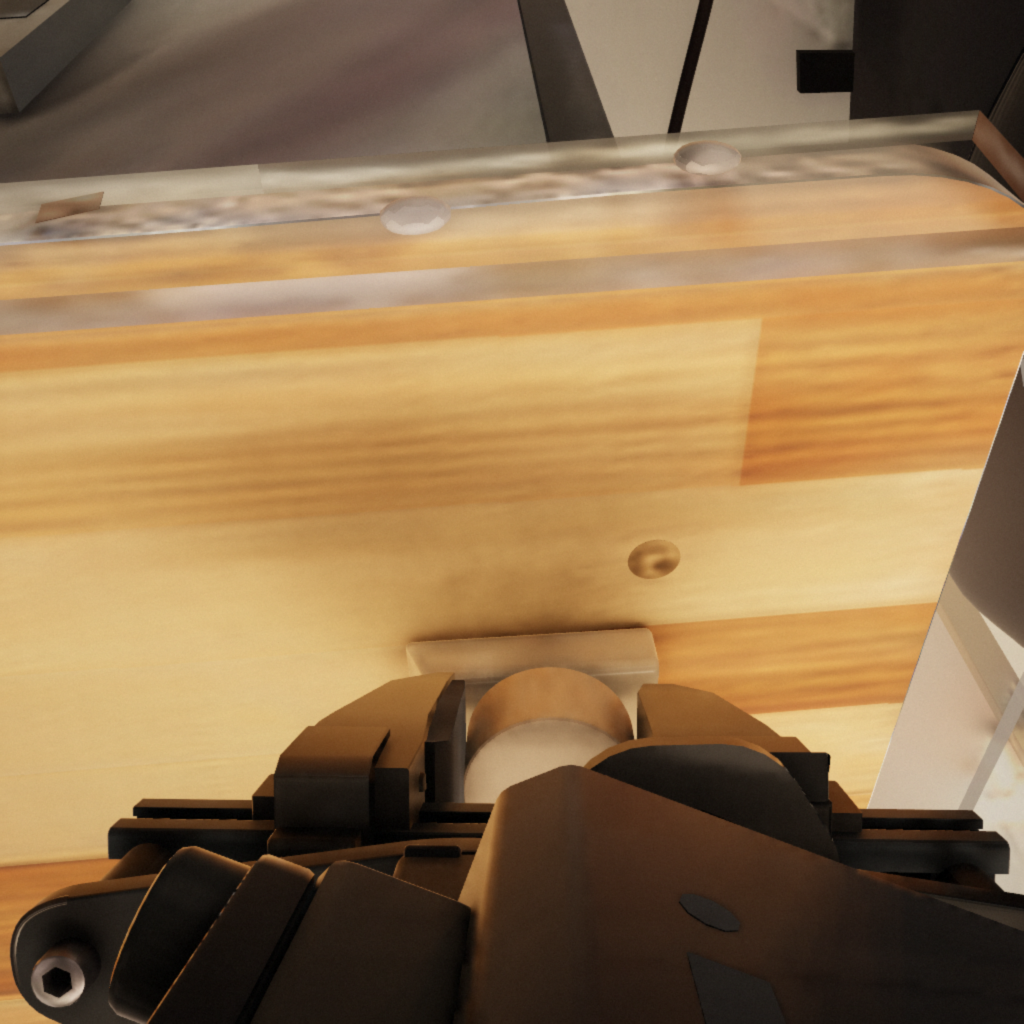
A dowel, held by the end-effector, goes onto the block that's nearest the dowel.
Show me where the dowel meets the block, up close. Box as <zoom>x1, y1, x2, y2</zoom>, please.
<zoom>300, 470, 750, 920</zoom>
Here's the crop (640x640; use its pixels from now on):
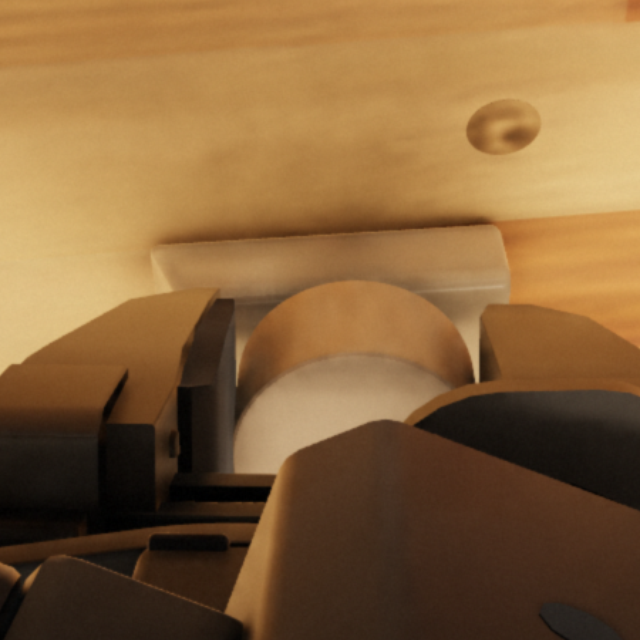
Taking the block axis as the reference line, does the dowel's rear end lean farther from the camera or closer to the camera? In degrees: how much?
18 degrees closer
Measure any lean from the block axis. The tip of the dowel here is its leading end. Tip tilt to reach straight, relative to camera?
18° toward the camera.
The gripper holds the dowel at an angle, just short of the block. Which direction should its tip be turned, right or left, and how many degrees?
Left, 3 degrees
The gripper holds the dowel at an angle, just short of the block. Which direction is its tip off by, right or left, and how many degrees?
Right, 3 degrees
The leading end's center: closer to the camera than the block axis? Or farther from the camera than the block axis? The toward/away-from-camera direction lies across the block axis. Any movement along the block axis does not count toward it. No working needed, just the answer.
Closer
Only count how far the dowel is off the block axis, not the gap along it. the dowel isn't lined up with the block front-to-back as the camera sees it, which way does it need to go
back, away from the camera
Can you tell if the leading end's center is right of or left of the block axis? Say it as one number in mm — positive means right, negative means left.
0.6
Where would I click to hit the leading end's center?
(355, 379)
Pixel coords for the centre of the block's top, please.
(347, 348)
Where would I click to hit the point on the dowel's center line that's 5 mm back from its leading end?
(356, 405)
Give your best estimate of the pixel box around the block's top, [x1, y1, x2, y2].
[178, 281, 514, 410]
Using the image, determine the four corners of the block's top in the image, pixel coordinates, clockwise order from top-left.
(178, 304), (514, 281), (502, 388), (191, 410)
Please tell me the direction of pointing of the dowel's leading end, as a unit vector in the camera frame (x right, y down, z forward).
[0.02, -0.38, 0.92]
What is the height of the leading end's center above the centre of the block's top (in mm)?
10.2
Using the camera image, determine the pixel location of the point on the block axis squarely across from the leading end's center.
(355, 417)
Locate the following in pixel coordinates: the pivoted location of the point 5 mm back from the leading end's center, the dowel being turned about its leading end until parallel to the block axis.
(359, 415)
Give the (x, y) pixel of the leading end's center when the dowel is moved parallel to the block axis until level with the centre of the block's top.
(347, 310)
